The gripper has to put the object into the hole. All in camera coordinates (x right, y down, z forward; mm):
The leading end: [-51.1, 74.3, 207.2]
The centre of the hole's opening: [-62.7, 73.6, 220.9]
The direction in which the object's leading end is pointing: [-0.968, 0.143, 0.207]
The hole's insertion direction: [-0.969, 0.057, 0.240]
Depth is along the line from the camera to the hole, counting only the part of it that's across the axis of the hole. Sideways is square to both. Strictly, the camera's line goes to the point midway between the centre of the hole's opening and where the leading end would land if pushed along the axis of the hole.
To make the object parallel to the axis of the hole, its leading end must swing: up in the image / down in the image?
up

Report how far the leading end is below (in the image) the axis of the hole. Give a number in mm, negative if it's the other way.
+5

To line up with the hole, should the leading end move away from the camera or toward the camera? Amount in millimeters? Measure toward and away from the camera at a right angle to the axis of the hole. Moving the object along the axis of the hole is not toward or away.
away, 9 mm
